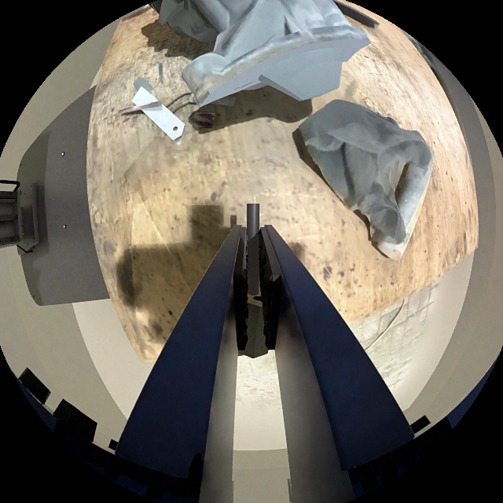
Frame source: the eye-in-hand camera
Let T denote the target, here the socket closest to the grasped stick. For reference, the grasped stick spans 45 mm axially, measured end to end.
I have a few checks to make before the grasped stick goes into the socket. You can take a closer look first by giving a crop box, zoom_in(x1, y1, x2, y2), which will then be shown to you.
zoom_in(220, 240, 320, 340)
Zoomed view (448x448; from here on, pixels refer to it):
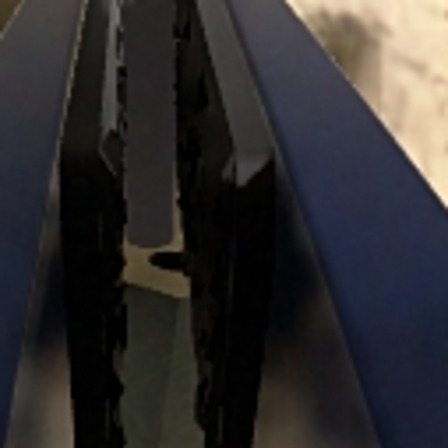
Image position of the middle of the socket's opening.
(173, 261)
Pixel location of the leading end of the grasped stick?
(149, 236)
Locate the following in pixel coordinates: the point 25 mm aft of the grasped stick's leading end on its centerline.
(149, 28)
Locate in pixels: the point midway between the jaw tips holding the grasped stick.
(148, 54)
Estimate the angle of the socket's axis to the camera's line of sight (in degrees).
67.3 deg
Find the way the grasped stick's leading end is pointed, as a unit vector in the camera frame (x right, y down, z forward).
[0.01, 0.96, 0.28]
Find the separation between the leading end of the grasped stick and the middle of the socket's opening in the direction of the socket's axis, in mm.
4.7 mm
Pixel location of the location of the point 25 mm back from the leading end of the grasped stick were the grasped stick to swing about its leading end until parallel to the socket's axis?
(172, 24)
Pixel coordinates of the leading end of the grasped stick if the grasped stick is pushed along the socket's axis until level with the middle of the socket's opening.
(145, 272)
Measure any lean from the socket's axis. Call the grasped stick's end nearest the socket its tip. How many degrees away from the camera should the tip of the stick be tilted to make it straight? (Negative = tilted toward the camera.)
-7.9°
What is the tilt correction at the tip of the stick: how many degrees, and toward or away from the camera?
7.9° toward the camera
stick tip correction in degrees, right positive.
-5.5
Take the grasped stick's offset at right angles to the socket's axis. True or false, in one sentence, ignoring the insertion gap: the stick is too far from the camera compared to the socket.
False, it is not too far from the camera.
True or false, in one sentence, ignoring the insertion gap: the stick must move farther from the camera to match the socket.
True, it must move farther from the camera.
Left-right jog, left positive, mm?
-3.2 mm
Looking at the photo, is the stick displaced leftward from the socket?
Yes
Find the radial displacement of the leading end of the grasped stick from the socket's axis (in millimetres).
5.5 mm
